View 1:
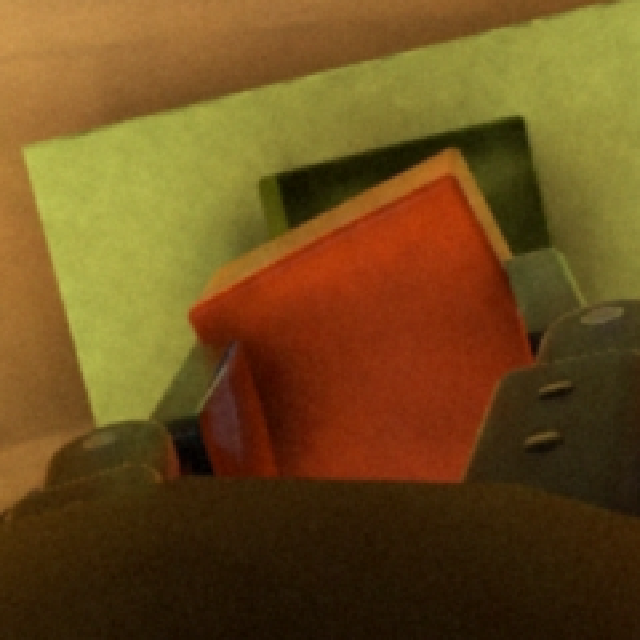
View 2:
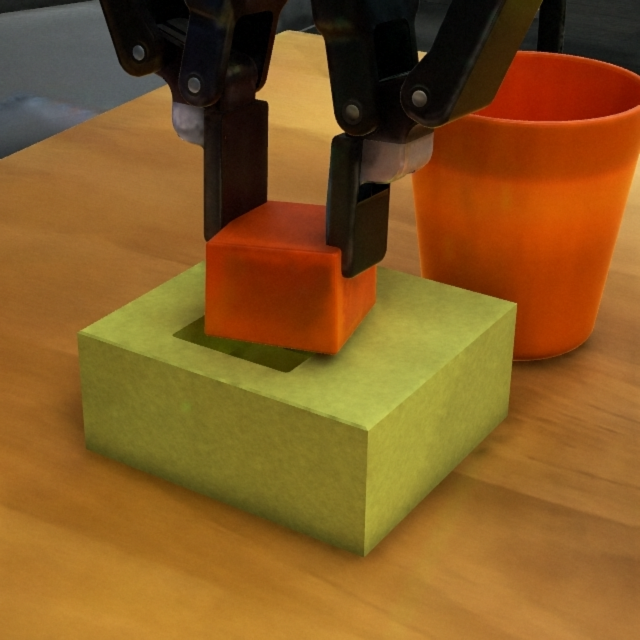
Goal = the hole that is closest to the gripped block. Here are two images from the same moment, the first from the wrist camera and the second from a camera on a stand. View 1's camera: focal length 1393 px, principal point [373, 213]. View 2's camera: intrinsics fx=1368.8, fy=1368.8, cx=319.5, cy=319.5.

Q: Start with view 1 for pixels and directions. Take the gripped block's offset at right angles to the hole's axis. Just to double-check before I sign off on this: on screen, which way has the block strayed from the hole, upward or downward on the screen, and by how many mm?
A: Downward, 6.1 mm
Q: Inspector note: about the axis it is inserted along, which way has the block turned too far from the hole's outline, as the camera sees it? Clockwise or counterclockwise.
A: counterclockwise
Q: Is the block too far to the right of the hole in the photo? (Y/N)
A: N
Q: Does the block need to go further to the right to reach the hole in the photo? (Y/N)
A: Y
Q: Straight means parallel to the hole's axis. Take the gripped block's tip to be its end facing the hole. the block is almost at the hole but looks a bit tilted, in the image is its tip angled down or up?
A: its tip is angled up.
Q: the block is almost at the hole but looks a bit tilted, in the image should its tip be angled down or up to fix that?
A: its tip should be angled down.
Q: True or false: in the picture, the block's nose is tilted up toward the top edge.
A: True
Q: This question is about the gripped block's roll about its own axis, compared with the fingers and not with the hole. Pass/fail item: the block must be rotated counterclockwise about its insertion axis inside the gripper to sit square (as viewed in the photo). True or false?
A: False
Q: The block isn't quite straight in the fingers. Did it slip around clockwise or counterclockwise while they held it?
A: It slipped around counterclockwise, 13 degrees.
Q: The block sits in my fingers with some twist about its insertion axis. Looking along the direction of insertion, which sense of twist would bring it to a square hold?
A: Clockwise
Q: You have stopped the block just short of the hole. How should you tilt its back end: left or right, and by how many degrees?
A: Left, 2°
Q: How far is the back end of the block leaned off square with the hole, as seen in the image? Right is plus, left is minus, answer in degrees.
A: 2°
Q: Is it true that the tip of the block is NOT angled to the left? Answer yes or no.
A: no
